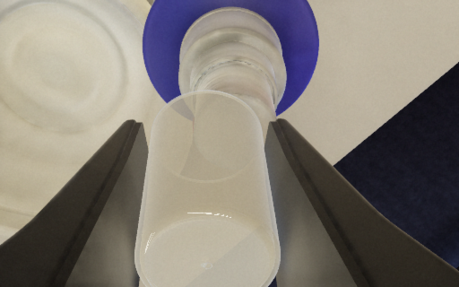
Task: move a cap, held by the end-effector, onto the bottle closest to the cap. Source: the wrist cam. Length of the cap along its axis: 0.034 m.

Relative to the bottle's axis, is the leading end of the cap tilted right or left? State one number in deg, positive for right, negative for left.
-1
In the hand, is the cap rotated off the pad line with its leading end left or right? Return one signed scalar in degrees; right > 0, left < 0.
0
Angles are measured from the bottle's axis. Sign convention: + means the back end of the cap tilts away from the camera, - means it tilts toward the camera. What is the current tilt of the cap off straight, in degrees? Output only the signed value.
+5
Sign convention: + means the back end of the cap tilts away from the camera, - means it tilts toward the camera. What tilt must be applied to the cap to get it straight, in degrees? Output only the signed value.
-5
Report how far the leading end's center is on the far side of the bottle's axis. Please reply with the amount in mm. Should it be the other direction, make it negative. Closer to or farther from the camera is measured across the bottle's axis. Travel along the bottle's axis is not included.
-0.2
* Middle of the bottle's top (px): (236, 135)
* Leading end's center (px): (206, 138)
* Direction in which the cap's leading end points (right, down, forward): [-0.04, -0.56, 0.83]
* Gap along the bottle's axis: 1.6 mm
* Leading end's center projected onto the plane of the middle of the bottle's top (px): (206, 135)
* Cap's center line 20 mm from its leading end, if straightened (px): (205, 196)
